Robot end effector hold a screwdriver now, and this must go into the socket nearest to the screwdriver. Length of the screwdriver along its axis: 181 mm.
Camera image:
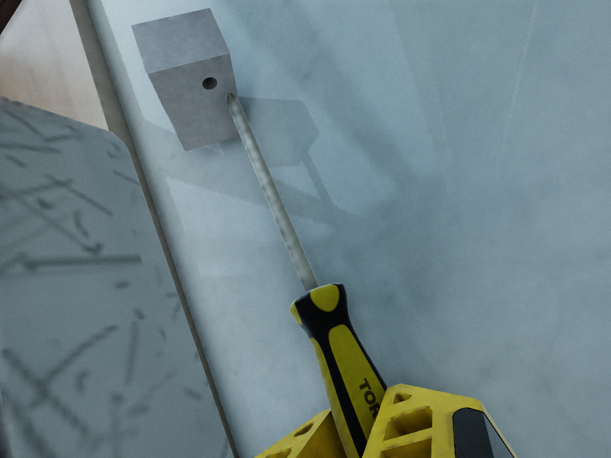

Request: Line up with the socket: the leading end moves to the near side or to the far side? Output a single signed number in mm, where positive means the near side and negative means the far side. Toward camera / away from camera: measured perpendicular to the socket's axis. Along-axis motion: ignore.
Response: +3
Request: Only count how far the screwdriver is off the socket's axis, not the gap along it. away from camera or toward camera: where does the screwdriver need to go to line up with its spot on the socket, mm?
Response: toward camera, 3 mm
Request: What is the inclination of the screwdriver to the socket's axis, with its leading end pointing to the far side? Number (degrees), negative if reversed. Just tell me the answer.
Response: -1
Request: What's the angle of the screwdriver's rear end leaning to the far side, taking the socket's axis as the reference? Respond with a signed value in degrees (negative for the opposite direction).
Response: +1
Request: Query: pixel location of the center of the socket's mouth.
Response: [209, 83]
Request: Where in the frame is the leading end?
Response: [229, 93]
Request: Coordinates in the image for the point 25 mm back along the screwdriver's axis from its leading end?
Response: [248, 139]
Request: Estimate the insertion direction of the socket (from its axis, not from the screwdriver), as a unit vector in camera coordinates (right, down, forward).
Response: [-0.38, -0.87, 0.32]
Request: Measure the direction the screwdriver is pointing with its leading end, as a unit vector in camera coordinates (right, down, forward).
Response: [-0.39, -0.87, 0.31]
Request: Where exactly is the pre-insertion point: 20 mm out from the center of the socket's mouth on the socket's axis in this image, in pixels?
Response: [224, 119]
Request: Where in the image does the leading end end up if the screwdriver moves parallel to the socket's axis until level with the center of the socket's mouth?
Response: [225, 84]
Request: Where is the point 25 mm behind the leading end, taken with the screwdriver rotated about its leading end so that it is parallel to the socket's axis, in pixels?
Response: [248, 139]
